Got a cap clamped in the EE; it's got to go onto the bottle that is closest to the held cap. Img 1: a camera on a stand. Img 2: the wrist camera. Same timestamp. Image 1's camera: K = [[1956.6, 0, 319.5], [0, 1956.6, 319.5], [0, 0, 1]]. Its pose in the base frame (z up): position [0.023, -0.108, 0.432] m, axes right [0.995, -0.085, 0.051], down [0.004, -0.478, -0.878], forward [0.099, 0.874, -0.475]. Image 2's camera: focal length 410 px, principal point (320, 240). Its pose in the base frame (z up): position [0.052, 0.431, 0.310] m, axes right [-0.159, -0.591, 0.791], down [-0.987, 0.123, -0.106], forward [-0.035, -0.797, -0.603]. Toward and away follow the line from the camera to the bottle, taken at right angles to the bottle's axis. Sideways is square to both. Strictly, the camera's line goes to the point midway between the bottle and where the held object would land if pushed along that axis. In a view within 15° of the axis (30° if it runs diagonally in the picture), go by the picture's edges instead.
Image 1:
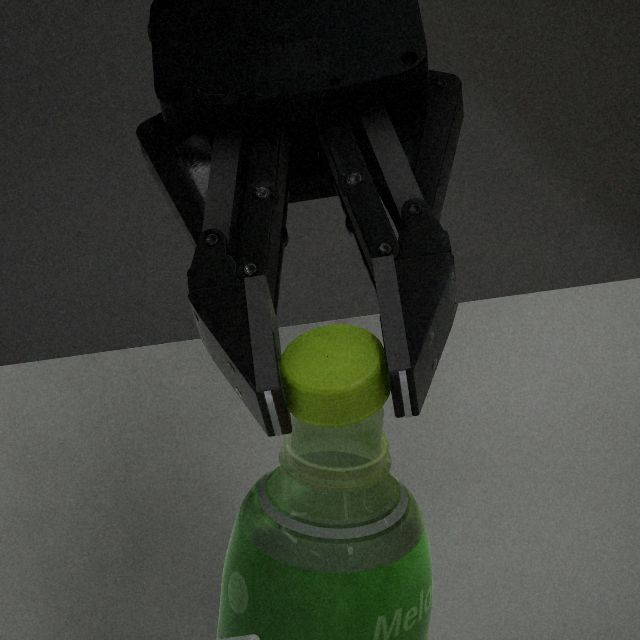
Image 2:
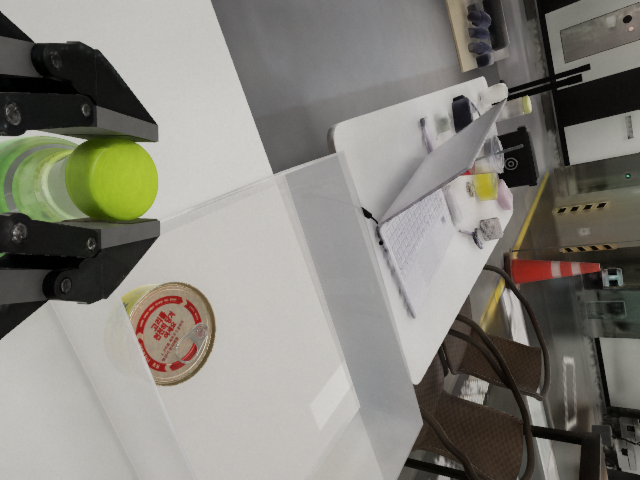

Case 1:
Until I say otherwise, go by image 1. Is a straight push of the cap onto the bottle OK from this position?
No. Tilt the cap's back end 10.7 degrees to the right and 12.2 degrees away from the viewer, pivoting on its leading end. Shift the cap 1 mm to the right. Then guide it straight on.

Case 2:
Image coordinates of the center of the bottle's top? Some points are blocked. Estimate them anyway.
(338, 410)

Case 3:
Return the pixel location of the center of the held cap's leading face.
(337, 389)

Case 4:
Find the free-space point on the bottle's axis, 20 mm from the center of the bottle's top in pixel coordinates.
(342, 347)

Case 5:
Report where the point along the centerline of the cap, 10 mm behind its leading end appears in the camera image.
(332, 363)

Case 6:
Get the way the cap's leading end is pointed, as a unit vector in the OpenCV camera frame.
[0.15, 0.76, 0.64]

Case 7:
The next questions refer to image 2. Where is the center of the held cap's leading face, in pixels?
(105, 179)

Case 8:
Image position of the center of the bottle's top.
(96, 181)

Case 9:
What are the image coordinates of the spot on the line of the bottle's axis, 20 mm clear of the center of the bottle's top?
(123, 170)

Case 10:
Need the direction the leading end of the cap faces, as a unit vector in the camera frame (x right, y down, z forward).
[-0.90, -0.08, 0.43]

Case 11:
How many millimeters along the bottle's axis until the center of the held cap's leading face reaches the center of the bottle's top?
6 mm

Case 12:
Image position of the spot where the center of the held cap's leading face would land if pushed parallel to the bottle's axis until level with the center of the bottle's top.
(96, 183)

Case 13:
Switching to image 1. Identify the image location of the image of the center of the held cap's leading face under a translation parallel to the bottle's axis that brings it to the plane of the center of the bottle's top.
(336, 410)

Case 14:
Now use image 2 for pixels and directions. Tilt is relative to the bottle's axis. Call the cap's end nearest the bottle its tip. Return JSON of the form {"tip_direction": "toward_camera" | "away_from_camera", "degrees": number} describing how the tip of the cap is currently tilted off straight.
{"tip_direction": "toward_camera", "degrees": 5.6}

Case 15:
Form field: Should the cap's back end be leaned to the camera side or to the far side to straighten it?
The back end should be leaned 5.6° to the camera side.
